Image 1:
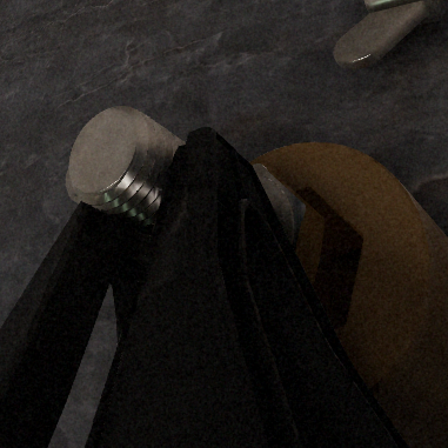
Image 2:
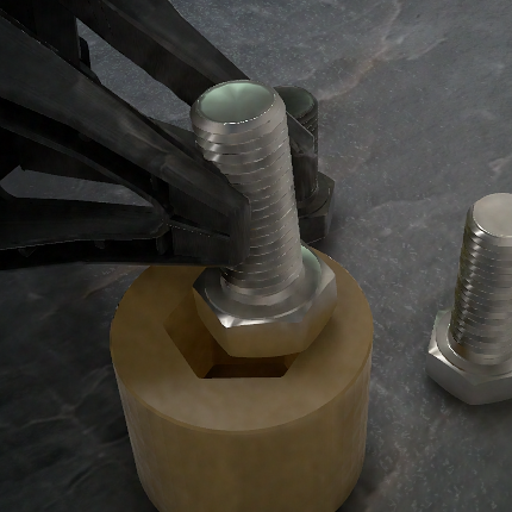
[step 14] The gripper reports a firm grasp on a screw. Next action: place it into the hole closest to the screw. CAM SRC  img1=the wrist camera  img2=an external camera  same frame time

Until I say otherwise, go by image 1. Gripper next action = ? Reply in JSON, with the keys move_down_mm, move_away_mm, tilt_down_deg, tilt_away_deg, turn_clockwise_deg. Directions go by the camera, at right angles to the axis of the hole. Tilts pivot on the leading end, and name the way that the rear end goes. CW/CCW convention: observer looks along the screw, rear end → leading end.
{"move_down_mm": -0.5, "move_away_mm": -5.4, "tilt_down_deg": -4, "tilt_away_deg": 4, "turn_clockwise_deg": 0}
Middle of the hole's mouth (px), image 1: (288, 263)
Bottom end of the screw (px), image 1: (265, 247)
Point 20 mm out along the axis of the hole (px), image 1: (233, 218)
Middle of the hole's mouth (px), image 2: (241, 323)
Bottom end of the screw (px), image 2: (268, 313)
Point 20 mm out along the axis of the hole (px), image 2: (236, 251)
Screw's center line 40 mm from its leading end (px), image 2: (243, 147)
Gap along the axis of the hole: 1.3 mm
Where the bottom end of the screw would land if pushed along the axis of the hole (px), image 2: (268, 318)
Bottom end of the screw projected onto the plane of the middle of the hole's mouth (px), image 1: (268, 250)
